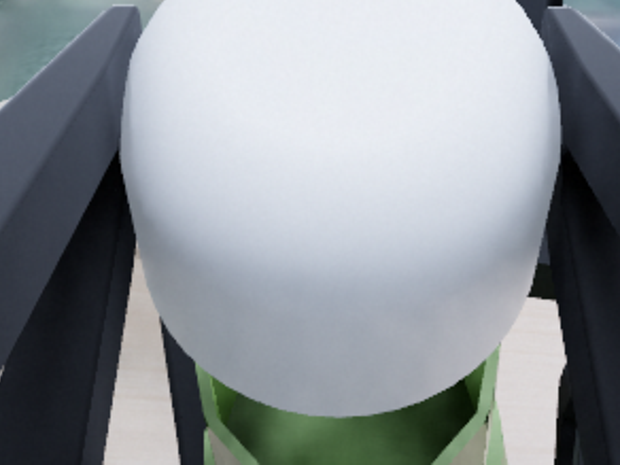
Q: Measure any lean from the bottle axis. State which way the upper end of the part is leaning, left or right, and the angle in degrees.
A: Right, 3 degrees

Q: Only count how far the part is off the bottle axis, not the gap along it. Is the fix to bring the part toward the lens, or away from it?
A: Toward the lens, 2 mm.

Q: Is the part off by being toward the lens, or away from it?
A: Away from the lens, 2 mm.

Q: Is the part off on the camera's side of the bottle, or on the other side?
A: the other side
